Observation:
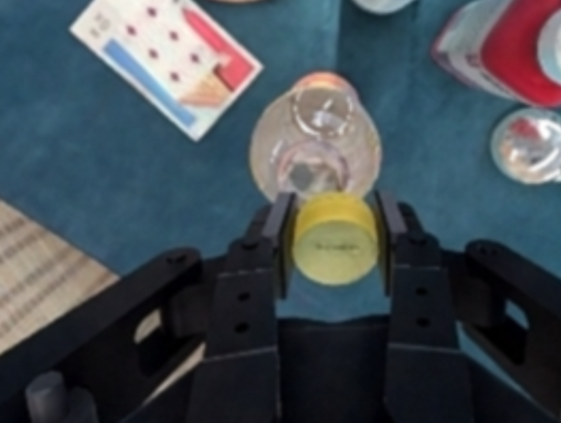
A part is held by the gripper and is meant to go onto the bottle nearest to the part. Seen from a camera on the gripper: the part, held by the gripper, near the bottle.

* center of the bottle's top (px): (310, 187)
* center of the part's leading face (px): (335, 223)
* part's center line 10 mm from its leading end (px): (335, 240)
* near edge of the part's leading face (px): (338, 191)
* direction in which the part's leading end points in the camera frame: [-0.04, -0.43, 0.90]
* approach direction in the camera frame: [-0.04, -0.20, 0.98]
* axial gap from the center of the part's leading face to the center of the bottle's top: 5.3 mm
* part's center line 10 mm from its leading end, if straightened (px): (335, 235)

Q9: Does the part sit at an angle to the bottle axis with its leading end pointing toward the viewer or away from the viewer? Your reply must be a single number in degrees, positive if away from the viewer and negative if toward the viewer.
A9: -13

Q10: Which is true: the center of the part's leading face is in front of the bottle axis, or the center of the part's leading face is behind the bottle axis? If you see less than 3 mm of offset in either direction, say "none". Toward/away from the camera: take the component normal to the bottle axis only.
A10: behind

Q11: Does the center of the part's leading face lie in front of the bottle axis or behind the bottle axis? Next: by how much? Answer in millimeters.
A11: 12.2 mm behind
